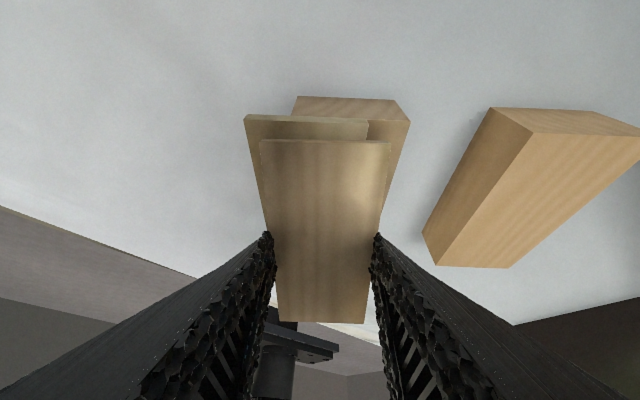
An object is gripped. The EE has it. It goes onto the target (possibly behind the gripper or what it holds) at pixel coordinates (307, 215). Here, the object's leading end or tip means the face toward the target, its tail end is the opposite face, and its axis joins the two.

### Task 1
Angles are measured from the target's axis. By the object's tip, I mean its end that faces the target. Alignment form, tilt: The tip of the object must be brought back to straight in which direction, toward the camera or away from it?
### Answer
The tip must be brought back 16° toward the camera.

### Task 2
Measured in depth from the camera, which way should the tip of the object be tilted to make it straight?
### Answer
Toward the camera

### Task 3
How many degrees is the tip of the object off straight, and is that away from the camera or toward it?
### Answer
16°, away from the camera

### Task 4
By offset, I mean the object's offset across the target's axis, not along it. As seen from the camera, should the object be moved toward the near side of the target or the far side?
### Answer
near

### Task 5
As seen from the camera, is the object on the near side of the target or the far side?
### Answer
far

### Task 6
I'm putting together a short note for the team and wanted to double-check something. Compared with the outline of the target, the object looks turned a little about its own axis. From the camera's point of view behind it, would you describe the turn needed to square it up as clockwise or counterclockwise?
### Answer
Clockwise

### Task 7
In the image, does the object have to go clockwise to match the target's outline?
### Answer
Yes.

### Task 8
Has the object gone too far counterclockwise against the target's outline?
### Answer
Yes

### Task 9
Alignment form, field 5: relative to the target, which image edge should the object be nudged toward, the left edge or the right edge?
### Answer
Left edge

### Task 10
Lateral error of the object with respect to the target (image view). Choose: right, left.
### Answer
Right
